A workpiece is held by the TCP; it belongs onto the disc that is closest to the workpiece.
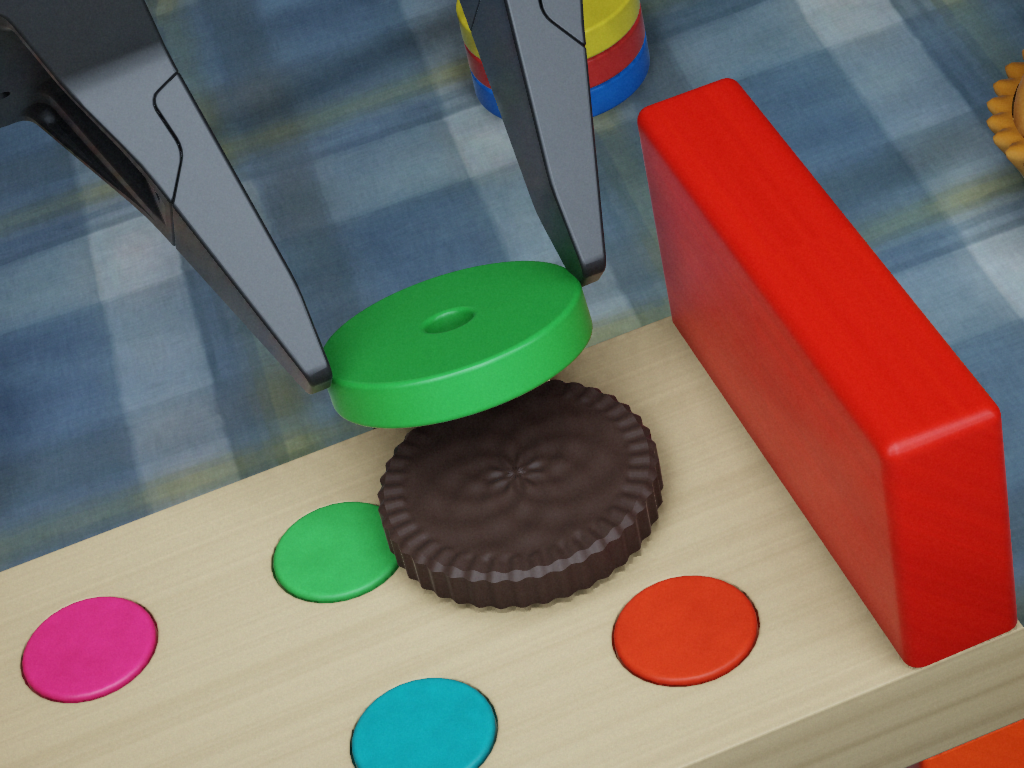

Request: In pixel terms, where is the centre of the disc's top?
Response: (514, 469)
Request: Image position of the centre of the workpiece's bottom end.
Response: (462, 363)
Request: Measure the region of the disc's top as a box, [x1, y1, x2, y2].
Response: [379, 375, 651, 570]
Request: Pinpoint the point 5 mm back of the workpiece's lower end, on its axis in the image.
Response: (453, 335)
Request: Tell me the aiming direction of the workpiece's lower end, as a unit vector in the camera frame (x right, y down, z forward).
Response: [0.28, 0.88, 0.38]
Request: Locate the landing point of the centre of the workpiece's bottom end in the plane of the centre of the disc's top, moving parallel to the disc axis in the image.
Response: (481, 436)
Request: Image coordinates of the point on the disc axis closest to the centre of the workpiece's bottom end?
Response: (496, 395)
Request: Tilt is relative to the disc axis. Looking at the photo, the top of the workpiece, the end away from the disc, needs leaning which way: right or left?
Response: right
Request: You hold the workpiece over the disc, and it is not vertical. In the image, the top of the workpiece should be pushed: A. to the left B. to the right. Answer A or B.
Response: B
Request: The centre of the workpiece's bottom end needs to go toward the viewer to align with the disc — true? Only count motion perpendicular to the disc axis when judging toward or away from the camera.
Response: Yes
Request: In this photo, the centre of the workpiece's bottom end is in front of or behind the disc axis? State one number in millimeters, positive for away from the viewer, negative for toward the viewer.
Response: +9.5
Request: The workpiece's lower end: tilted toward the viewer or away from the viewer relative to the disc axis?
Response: Toward
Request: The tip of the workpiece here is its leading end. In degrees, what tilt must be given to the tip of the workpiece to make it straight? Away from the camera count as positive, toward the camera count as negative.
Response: +18°
